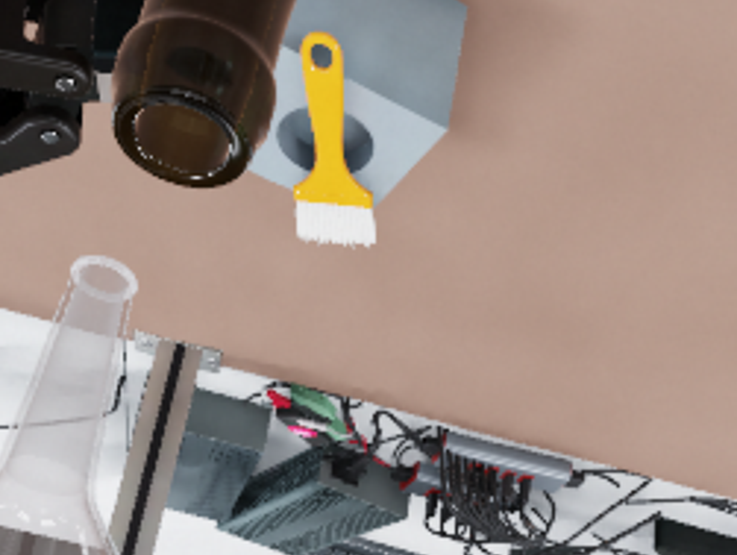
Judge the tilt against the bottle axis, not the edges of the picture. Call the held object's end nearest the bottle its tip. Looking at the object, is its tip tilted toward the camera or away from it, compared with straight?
away
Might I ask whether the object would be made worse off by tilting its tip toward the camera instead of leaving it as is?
No
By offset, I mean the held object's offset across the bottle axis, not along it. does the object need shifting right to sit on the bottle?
yes
